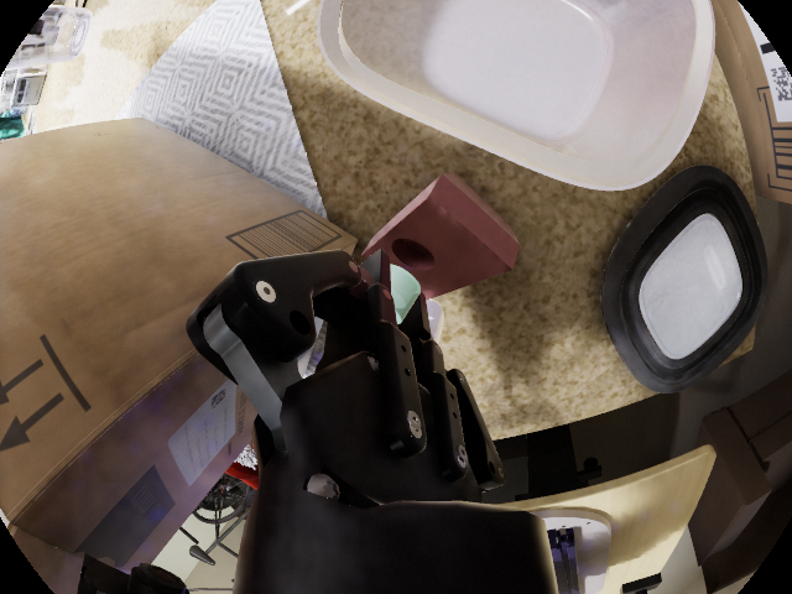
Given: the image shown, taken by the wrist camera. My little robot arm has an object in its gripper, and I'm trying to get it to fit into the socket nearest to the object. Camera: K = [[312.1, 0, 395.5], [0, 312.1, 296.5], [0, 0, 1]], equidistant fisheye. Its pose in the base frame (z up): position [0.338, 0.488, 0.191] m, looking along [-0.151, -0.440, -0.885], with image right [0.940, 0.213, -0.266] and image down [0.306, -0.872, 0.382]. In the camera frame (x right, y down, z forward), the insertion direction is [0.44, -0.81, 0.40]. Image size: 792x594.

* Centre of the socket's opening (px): (412, 255)
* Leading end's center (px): (401, 279)
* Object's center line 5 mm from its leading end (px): (396, 286)
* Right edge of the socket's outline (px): (433, 266)
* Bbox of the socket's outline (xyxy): [391, 238, 434, 270]
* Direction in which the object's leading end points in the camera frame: [0.52, -0.76, 0.39]
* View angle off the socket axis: 58.2°
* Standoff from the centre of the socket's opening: 18 mm
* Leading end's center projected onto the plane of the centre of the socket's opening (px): (414, 254)

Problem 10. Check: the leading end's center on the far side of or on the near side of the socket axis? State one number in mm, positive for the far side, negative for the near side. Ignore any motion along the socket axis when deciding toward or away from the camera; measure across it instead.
-2

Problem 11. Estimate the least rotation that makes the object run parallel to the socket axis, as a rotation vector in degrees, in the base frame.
[1, 4, 3]

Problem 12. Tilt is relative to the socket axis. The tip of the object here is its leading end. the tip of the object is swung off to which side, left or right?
right

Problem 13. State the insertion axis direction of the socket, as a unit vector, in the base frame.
[0.11, 0.62, -0.78]
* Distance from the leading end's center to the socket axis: 2 mm
